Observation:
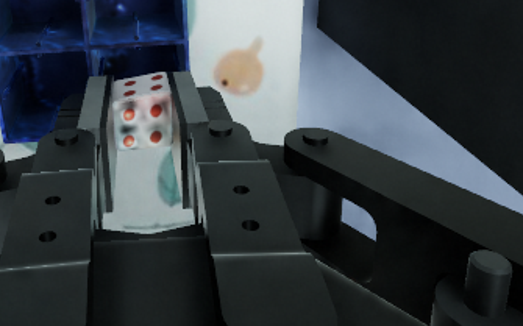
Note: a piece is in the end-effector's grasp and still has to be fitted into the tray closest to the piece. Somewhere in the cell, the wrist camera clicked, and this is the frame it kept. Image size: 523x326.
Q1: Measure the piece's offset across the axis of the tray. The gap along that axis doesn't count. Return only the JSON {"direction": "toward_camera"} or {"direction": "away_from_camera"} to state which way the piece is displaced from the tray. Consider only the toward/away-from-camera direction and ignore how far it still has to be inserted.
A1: {"direction": "toward_camera"}
